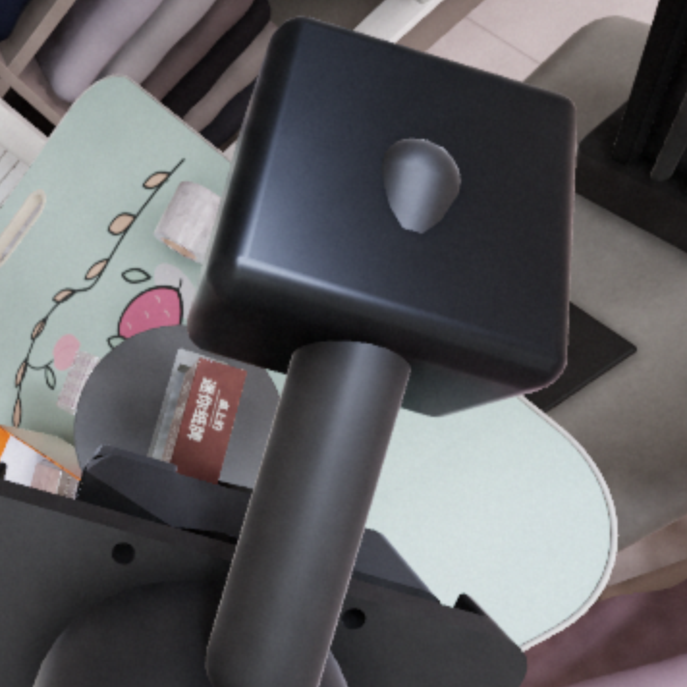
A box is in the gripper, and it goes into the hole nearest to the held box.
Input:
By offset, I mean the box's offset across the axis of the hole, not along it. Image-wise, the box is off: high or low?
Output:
Low
